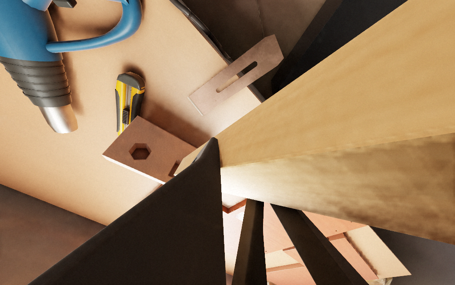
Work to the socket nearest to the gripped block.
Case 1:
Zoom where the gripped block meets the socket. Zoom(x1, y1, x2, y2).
zoom(140, 110, 240, 210)
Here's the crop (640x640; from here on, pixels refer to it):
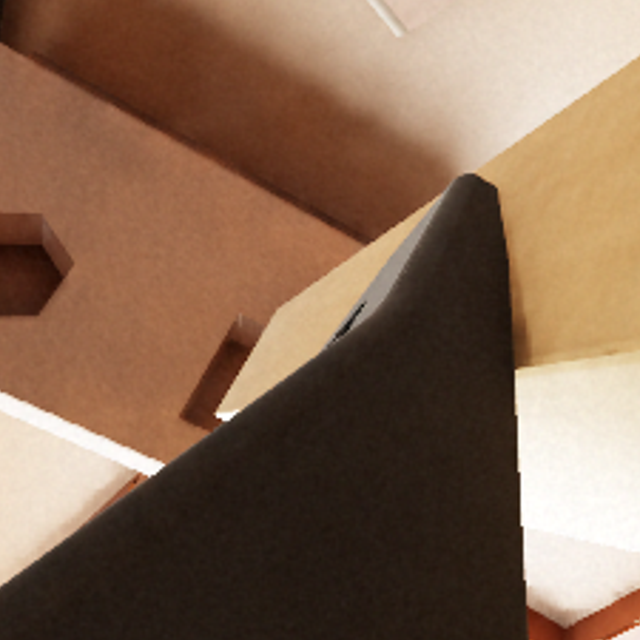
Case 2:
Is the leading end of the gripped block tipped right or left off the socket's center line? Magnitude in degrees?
right, 2°
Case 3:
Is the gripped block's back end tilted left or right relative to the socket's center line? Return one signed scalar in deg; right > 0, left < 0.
-2
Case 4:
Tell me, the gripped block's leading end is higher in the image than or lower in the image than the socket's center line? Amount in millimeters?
lower, 7.2 mm
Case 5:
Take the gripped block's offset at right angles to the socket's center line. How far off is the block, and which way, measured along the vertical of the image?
7.2 mm toward the bottom
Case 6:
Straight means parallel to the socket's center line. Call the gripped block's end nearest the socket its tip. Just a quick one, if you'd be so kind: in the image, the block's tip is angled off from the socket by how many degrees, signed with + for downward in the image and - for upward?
-7°
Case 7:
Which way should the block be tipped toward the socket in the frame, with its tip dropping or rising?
dropping
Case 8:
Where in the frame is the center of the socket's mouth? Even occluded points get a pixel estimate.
(282, 398)
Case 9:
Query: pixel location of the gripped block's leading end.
(323, 399)
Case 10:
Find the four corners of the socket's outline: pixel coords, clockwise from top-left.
(238, 313), (375, 382), (326, 486), (177, 417)
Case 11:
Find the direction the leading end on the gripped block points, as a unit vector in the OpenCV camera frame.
[-0.45, 0.22, 0.87]
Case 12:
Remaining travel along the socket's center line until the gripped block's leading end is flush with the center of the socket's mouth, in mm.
Unclear when looking along the axis: roughly 42 to 69 mm. A side view would settle it.
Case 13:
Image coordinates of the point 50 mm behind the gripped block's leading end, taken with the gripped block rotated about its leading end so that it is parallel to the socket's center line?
(394, 359)
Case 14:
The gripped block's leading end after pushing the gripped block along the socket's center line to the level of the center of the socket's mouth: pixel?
(277, 425)
